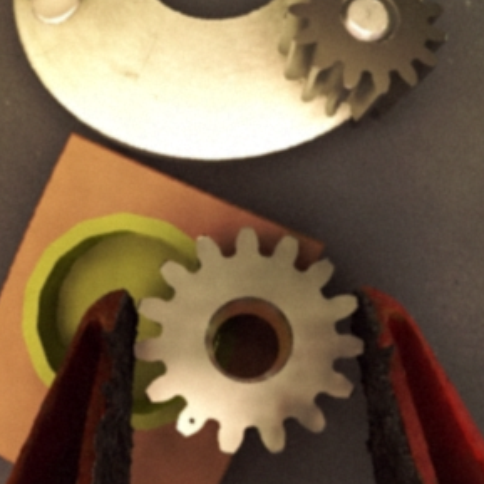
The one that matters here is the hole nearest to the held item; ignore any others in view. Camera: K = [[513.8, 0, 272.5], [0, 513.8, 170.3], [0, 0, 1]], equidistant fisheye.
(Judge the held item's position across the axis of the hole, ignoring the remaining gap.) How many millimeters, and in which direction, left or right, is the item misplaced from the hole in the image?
29 mm, right
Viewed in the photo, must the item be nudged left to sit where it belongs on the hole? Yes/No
Yes
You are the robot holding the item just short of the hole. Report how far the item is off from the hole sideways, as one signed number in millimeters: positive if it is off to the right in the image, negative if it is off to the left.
+29 mm
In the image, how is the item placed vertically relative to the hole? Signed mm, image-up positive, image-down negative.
-4 mm
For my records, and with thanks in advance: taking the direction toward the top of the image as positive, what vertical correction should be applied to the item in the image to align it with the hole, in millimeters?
+4 mm
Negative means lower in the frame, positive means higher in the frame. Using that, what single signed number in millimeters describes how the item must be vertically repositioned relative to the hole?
+4 mm
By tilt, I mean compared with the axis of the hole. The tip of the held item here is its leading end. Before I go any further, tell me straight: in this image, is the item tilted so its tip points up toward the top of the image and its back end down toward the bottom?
No
